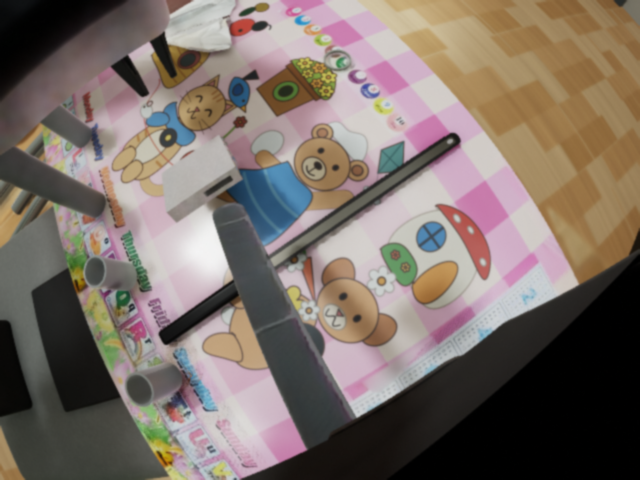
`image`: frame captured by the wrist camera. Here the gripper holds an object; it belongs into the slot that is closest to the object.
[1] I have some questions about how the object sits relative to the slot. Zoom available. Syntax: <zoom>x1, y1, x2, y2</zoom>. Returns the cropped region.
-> <zoom>140, 120, 310, 290</zoom>
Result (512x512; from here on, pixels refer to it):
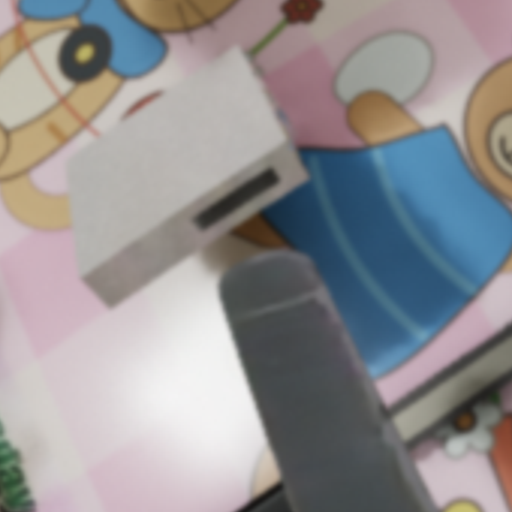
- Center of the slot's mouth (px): (235, 199)
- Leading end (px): (259, 260)
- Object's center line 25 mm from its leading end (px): (291, 340)
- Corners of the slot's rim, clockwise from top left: (190, 219), (271, 166), (281, 180), (201, 232)
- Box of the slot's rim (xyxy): [190, 166, 281, 232]
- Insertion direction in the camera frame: [-0.44, -0.63, 0.64]
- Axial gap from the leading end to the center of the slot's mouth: 19 mm
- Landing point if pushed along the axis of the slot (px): (239, 209)
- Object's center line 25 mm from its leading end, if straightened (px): (292, 341)
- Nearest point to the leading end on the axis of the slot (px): (255, 250)

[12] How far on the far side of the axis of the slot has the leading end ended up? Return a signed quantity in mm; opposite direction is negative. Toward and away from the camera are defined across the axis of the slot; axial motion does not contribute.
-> 3

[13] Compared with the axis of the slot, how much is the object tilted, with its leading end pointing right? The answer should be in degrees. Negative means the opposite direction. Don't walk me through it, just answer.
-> 0

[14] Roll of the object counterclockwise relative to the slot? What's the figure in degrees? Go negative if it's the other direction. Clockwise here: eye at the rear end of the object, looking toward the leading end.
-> -20

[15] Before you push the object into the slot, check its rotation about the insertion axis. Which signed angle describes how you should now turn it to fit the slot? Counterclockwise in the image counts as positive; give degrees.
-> +20°
